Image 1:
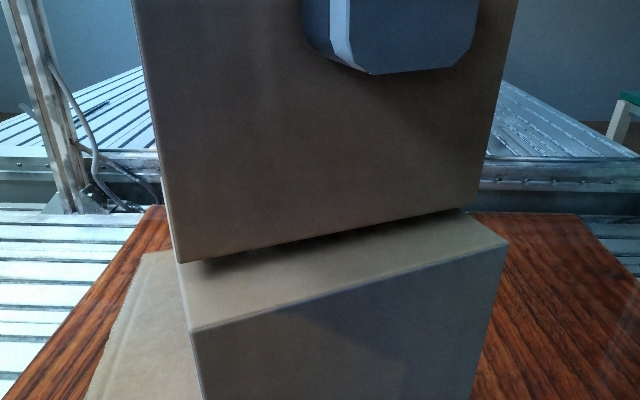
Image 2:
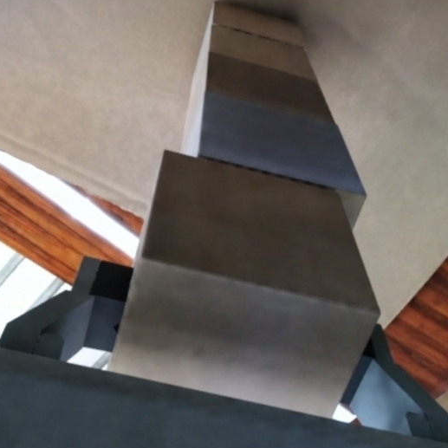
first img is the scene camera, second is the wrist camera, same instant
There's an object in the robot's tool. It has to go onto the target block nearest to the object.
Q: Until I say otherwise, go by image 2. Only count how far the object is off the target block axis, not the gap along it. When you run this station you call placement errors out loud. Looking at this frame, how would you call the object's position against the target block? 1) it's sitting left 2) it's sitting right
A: 1

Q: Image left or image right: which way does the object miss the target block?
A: Image left

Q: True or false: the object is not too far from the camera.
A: True

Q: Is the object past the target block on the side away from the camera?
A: No

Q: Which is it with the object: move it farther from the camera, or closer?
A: Move it farther from the camera, 3.8 mm.
